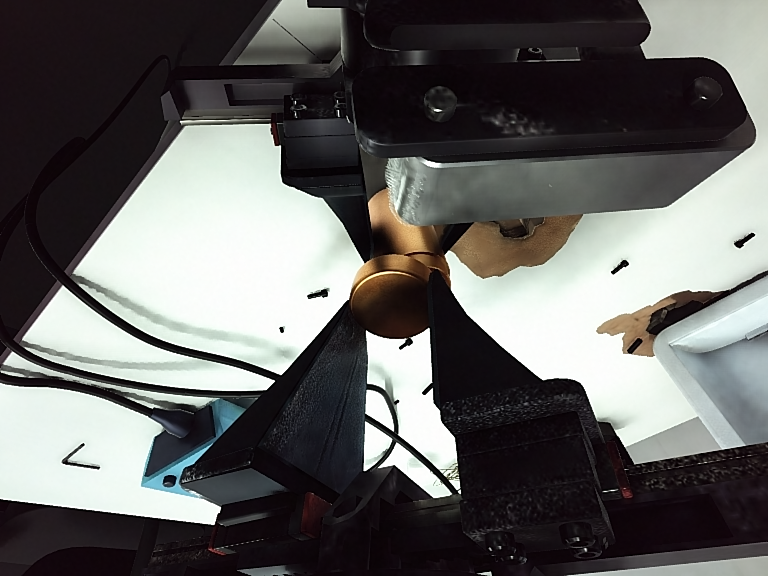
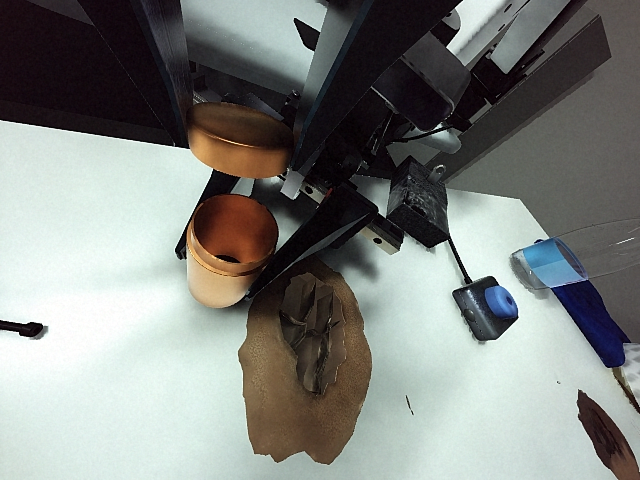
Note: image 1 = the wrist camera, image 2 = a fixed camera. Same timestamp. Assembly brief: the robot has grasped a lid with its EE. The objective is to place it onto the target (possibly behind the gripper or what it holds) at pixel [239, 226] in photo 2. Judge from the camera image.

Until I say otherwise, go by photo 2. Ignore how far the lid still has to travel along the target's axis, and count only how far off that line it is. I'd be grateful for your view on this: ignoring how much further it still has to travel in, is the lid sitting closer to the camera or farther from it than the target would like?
farther

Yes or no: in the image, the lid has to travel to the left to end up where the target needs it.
No

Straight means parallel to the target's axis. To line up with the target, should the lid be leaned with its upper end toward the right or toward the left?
Its upper end should be leaned toward the right.

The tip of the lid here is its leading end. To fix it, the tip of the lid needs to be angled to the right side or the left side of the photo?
It needs to be angled to the left side.

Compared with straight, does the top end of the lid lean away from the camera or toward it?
away

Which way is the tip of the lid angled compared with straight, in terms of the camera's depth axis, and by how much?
Toward the camera, 13°

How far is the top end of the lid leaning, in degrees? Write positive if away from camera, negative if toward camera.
+13°
